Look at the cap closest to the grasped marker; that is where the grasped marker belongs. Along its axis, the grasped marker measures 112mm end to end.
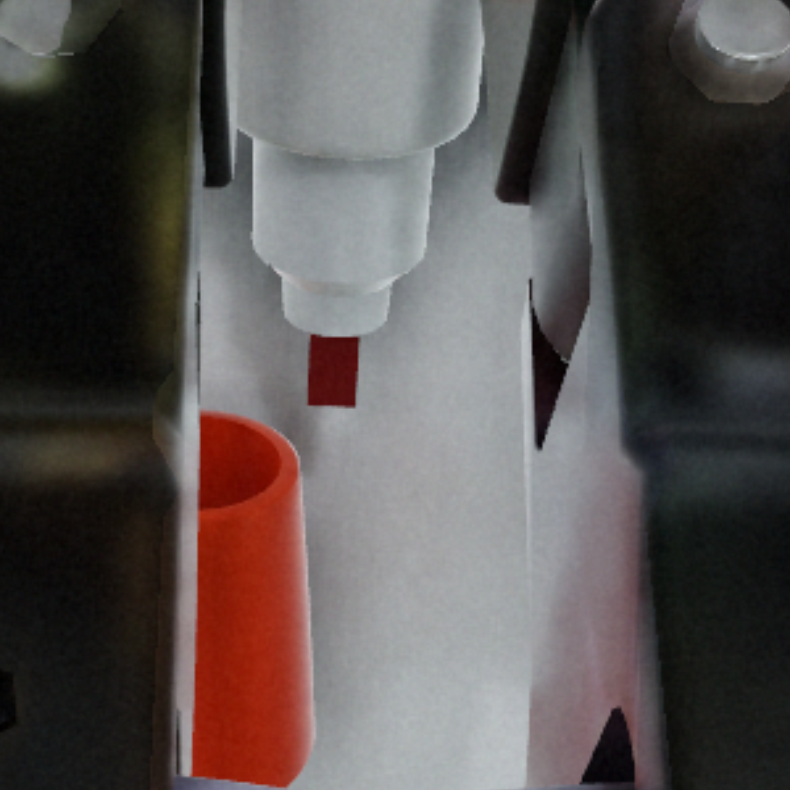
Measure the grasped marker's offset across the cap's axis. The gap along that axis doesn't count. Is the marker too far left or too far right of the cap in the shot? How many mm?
Right, 9.2 mm

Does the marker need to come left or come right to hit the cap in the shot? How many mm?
Left, 9.2 mm

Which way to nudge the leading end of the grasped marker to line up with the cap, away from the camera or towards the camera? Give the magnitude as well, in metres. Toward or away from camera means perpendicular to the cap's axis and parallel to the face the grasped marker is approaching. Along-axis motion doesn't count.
away, 0.0025 m

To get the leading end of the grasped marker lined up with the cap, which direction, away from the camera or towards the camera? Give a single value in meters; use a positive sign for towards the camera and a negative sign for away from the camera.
-0.0025

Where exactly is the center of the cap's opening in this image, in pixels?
[192, 461]

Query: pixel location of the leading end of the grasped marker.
[331, 394]

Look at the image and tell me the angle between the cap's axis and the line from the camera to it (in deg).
58.1 deg

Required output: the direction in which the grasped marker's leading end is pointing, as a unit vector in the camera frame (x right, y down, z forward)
[-0.04, 0.92, 0.39]

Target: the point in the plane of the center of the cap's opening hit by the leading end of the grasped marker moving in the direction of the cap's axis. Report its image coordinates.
[327, 484]
